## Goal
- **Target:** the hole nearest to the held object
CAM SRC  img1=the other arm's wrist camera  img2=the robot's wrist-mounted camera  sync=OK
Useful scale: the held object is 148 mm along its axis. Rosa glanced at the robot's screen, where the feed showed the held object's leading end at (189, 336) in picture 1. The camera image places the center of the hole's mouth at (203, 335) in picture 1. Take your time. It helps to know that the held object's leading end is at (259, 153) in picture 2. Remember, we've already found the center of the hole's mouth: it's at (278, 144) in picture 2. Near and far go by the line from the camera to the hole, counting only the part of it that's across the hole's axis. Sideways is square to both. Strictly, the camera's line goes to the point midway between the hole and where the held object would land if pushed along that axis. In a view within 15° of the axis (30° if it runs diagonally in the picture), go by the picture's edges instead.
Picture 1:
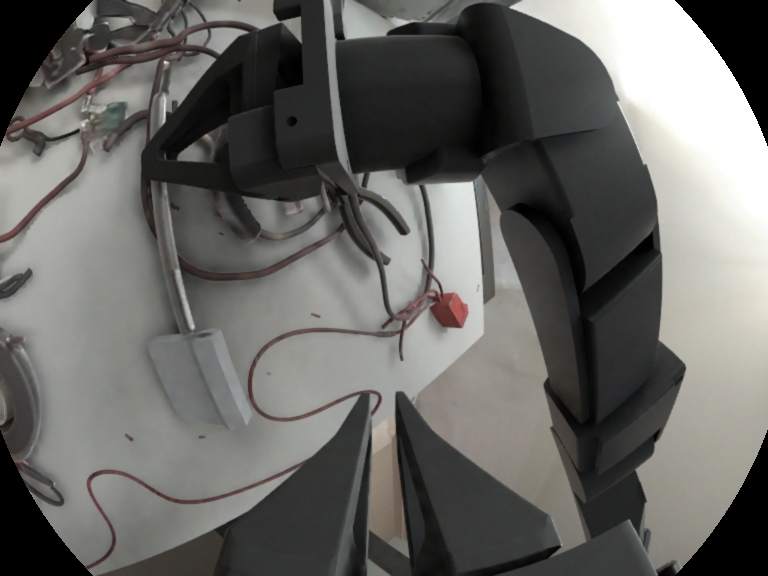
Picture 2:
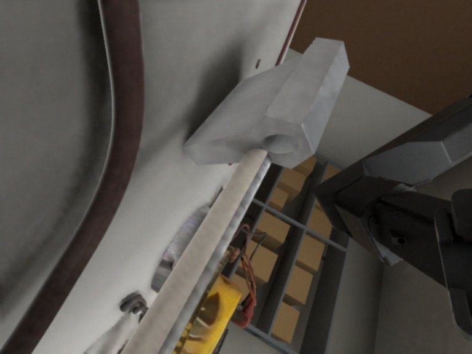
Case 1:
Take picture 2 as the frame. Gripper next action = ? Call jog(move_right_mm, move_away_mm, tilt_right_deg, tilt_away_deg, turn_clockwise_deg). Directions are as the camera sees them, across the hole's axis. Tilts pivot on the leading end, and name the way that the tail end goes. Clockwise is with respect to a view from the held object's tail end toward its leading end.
jog(3.7, -7.1, -1, 1, 0)
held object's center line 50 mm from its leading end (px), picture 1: (165, 238)
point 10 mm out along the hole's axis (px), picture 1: (197, 316)
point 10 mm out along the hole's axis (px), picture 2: (265, 168)
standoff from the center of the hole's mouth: 0.7 mm
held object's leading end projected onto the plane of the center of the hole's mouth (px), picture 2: (259, 152)
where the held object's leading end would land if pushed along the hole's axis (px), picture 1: (189, 337)

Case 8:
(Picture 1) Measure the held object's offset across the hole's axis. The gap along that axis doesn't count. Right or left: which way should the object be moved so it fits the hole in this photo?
right

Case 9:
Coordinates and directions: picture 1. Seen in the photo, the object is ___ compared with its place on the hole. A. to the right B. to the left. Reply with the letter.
B
